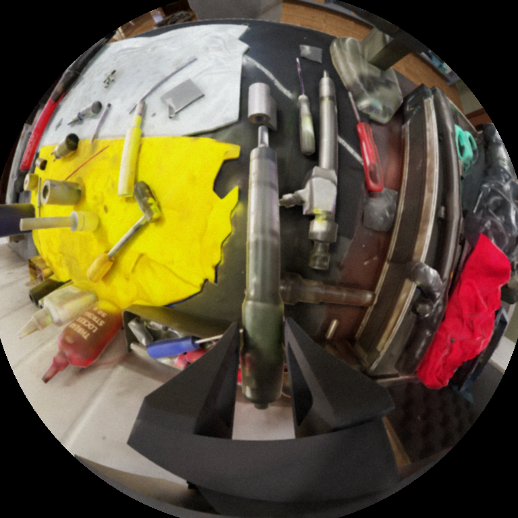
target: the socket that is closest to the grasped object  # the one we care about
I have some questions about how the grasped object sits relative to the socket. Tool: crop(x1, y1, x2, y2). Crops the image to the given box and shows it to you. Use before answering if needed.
crop(200, 60, 300, 160)
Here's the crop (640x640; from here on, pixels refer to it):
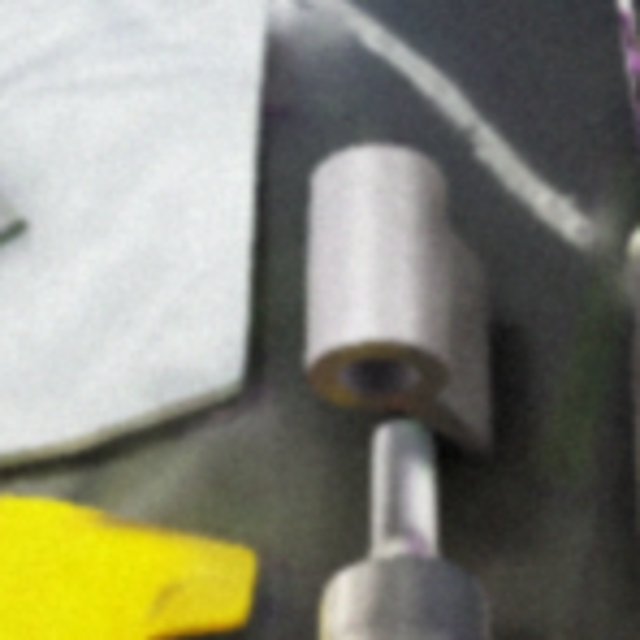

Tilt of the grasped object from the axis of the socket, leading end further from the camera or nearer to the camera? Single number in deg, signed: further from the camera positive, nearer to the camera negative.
+16

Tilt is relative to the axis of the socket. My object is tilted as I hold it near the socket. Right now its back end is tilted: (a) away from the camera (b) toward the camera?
b

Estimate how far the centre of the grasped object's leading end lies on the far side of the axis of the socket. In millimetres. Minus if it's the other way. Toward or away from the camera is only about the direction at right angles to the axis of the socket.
-7.2

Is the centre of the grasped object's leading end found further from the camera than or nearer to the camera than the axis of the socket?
nearer

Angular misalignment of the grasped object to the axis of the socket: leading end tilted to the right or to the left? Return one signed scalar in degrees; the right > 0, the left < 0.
0

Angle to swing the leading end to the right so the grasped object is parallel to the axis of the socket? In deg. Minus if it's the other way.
0
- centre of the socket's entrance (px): (378, 377)
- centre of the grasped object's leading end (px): (403, 435)
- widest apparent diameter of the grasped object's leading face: 57 px
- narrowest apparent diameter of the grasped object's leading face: 37 px
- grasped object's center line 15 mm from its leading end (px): (404, 519)
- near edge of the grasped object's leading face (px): (403, 416)
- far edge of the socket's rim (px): (378, 396)
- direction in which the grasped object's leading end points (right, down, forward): [0.00, -1.00, 0.08]

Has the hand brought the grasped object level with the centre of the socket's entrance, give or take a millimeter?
no
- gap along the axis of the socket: 13.8 mm
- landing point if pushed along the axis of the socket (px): (403, 350)
